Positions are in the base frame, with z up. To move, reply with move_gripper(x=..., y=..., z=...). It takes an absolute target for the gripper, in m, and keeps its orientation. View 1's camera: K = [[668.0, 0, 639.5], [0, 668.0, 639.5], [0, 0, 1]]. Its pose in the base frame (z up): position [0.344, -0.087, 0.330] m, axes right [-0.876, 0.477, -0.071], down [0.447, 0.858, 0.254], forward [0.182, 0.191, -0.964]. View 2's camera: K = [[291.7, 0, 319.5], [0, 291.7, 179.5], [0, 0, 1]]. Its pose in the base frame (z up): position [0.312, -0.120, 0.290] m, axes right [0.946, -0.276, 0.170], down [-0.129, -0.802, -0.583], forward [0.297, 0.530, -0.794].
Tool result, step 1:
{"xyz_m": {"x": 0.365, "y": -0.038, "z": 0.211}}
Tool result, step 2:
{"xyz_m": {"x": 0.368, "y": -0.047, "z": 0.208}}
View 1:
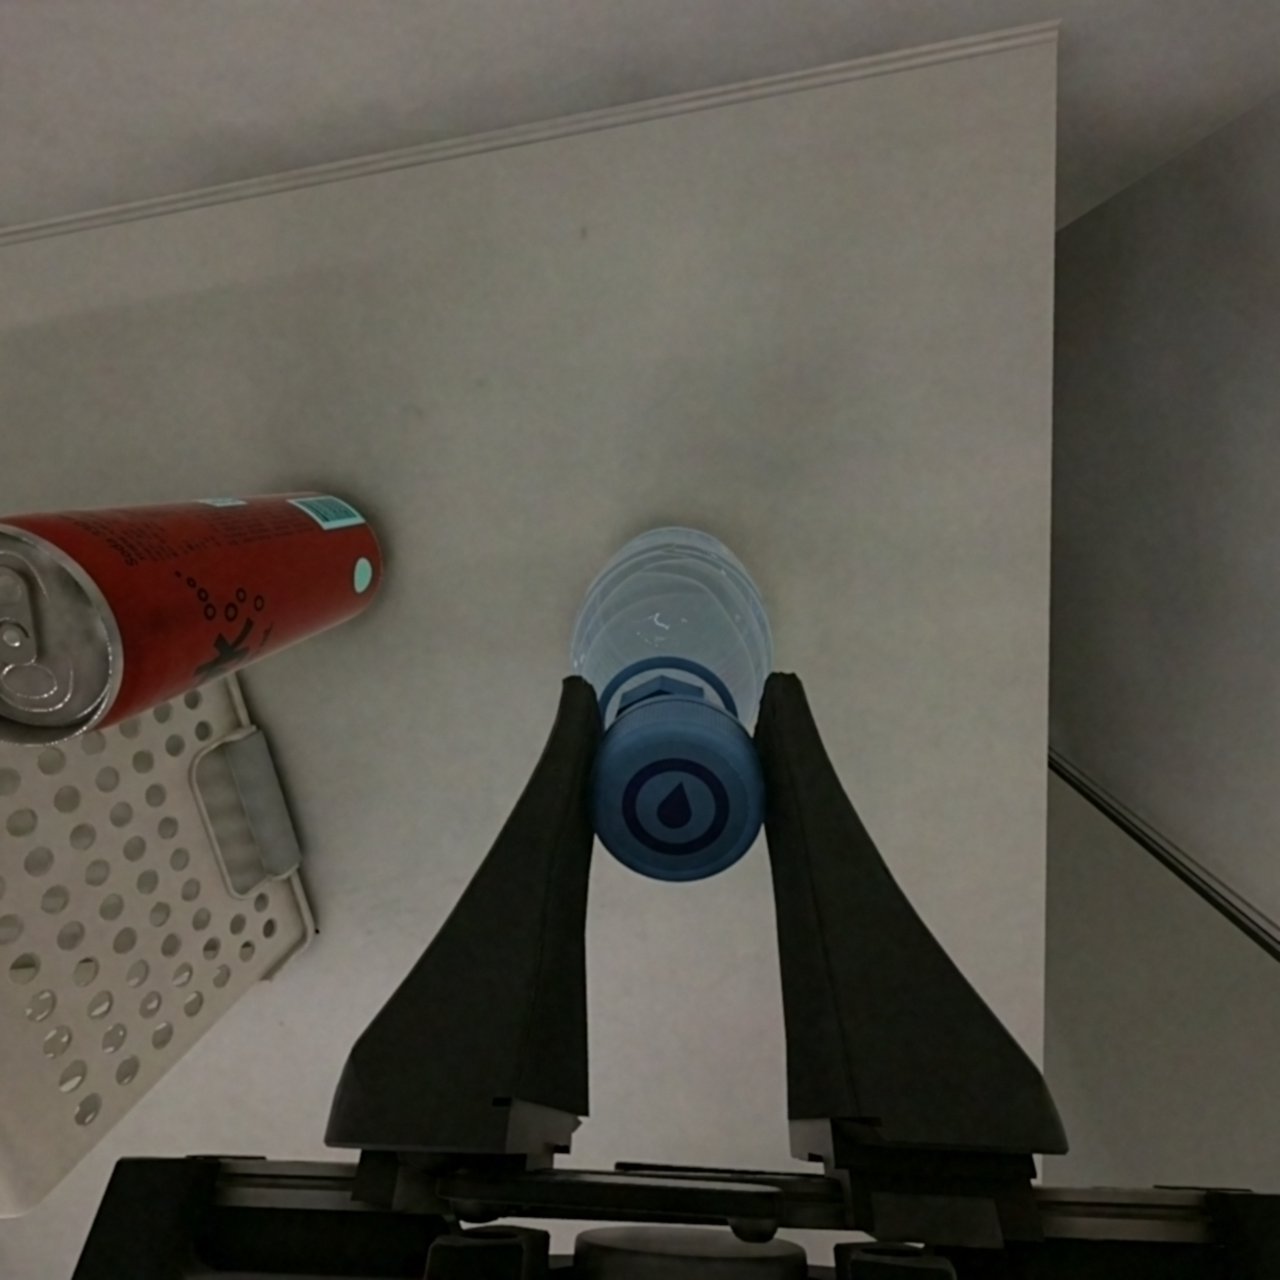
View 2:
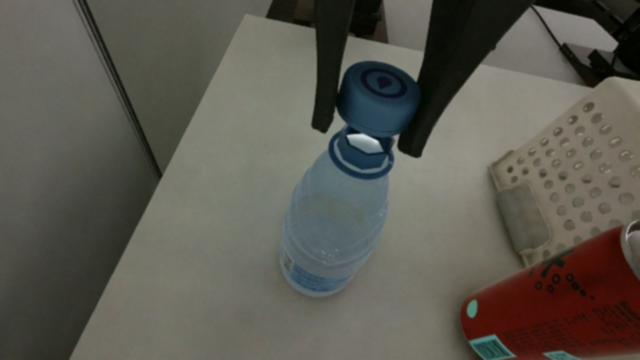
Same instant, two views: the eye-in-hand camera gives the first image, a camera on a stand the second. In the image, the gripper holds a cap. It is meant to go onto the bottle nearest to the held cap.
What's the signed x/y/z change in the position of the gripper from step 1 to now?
{"x": 0.003, "y": -0.009, "z": -0.003}
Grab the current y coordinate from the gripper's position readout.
-0.047 m
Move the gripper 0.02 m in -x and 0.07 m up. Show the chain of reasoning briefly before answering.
Now at {"x": 0.368, "y": -0.047, "z": 0.208}
Move by {"x": -0.020, "y": 0.000, "z": 0.070}
x: 0.368 - 0.020 = 0.348
y: -0.047 + 0.000 = -0.047
z: 0.208 + 0.070 = 0.278
Answer: move_gripper(x=0.348, y=-0.047, z=0.278)
